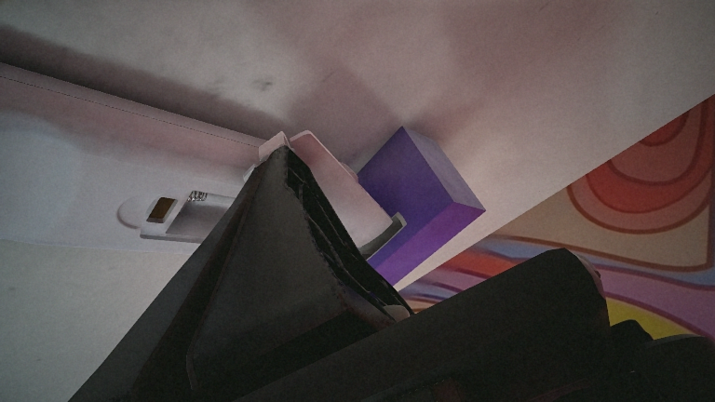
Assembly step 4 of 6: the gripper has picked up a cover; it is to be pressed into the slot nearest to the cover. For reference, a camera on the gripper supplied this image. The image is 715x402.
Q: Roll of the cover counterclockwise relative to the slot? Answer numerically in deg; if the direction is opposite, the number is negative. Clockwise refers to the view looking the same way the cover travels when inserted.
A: 1
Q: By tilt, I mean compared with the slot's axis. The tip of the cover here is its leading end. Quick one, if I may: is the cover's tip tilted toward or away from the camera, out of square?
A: Away
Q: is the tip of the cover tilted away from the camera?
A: yes
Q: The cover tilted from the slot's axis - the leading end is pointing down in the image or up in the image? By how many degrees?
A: Down, 21°
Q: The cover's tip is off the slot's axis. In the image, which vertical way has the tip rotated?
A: Down
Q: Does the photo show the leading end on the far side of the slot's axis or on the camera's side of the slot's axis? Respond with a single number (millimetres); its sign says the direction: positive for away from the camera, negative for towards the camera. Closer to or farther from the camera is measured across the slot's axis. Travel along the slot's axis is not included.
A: -0.1
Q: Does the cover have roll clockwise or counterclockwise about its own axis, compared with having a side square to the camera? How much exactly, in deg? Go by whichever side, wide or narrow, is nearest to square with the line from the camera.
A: Clockwise, 21°
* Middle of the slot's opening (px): (377, 241)
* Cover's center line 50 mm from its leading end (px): (296, 173)
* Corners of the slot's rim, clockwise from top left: (353, 254), (396, 214), (403, 227), (359, 266)
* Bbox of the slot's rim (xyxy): [353, 214, 403, 266]
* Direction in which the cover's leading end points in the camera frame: [0.48, 0.48, 0.73]
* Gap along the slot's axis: 5.1 mm
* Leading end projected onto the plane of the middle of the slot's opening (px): (377, 239)
